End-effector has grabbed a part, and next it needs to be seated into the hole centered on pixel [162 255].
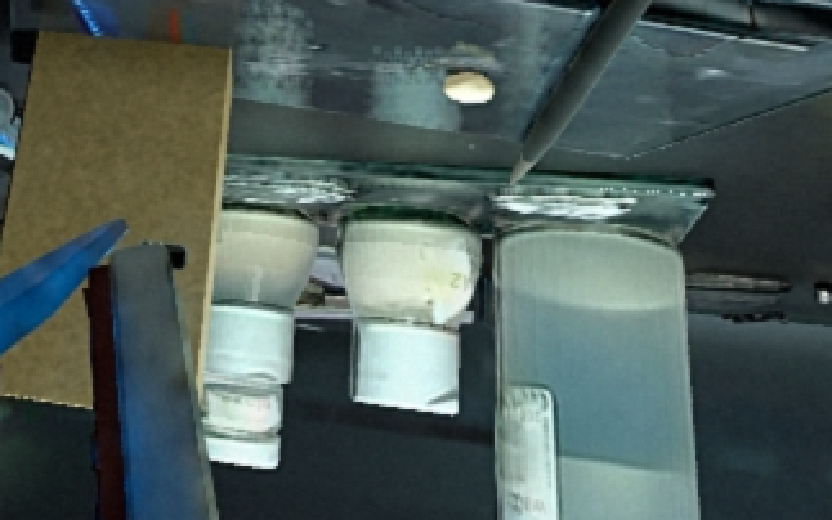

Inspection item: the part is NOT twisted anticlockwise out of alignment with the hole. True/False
False
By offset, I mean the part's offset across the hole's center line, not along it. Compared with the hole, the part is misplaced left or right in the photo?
Left
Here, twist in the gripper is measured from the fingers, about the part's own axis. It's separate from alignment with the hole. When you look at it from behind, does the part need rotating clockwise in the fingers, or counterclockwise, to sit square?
clockwise
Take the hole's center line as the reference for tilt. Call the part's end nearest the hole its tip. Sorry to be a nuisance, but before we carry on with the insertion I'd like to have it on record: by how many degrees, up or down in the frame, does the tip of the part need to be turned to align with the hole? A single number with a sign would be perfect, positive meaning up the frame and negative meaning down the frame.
-12°
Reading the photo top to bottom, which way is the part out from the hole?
Toward the top
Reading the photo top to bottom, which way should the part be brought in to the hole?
Toward the bottom
